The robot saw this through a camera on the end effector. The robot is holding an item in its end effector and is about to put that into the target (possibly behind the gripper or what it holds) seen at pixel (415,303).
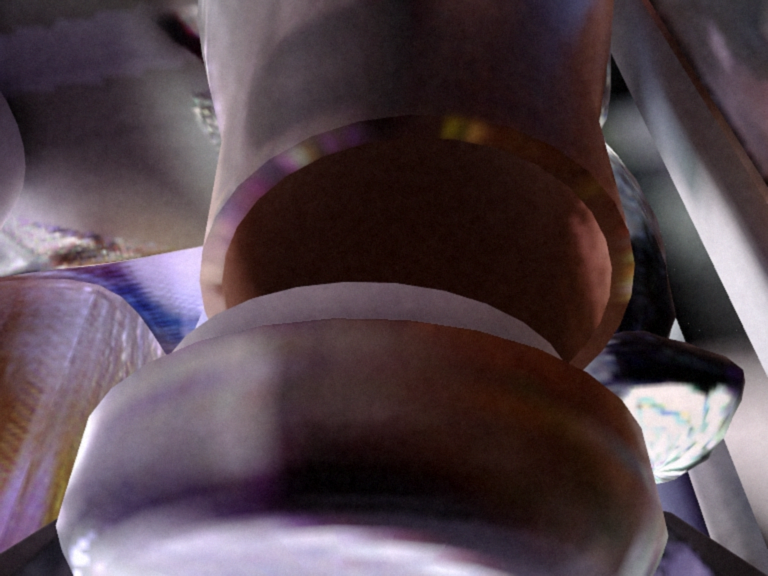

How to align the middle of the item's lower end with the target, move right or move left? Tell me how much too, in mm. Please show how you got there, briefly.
Leading end at (367, 418), target at (415, 303)
Gap along the axis ≈ 26.4 mm
Pushed straight in, it lands at (369, 303)
Its miss has a component of 46.1 px left
Scale that way ≈ 5.33 px/mm
Offset = 46.1 / 5.33 = 8.6 mm
So: 8.6 mm right
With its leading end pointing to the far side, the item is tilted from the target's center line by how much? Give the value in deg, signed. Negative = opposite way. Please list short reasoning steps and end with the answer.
Leading end at (367, 418)
20 mm back along its center line: (364, 538)
If it were straight, that would be at (364, 532)
The difference has a component of 6.1 px to the far side
At about 3.47 px/mm, that's 6.1 / 3.47 = 1.8 mm
Its tail end leans asin(1.8 / 20) = 5° that way, so its leading end points to the near side
So: -5
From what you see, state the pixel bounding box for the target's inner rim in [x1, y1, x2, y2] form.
[223, 137, 610, 418]
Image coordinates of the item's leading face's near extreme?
(358, 281)
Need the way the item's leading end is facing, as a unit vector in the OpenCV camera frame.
[0.00, -0.75, 0.66]
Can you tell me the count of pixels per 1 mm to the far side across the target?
3.8
